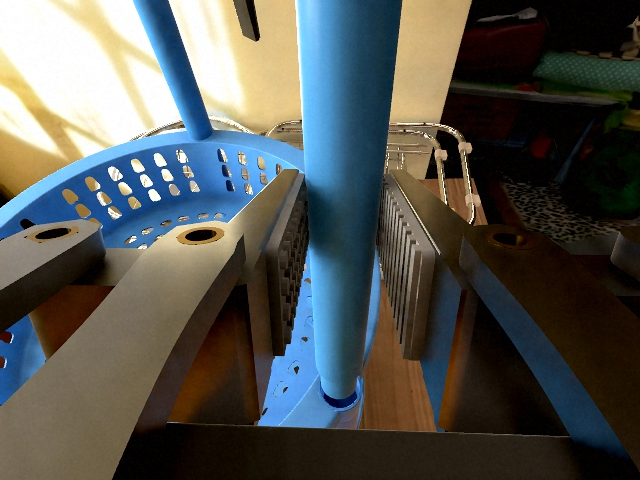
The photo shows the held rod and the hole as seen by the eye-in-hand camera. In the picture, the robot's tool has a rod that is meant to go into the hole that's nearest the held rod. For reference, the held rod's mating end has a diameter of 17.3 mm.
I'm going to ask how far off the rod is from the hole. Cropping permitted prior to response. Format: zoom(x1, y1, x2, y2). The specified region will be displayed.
zoom(280, 280, 430, 430)
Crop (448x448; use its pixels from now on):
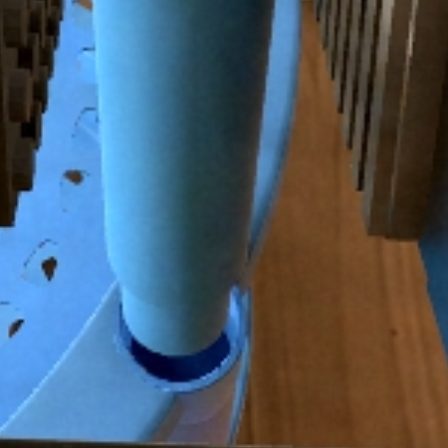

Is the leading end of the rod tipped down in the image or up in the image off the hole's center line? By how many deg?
13° down

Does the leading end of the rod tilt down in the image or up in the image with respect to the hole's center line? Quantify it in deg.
13° down

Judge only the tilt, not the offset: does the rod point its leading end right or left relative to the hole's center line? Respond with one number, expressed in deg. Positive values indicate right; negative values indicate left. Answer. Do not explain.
-2

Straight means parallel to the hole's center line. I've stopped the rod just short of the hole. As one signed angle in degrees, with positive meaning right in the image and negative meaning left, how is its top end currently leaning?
2°

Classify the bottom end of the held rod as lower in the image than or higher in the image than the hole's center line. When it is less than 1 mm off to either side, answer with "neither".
neither

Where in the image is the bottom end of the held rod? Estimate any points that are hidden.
(175, 306)

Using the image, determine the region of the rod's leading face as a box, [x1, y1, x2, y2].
[122, 257, 229, 358]

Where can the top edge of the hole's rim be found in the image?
(177, 259)

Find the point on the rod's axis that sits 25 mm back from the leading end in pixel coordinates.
(177, 219)

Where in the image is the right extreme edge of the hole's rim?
(237, 318)

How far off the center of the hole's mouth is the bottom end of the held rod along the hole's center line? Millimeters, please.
Unclear from nearly end-on: about 0 to 16 mm. A look from the side would settle it.

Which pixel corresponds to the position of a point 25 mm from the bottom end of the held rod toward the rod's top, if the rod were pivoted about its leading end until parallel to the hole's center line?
(173, 255)

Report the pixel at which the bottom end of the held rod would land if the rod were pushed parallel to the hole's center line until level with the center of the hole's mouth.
(176, 319)
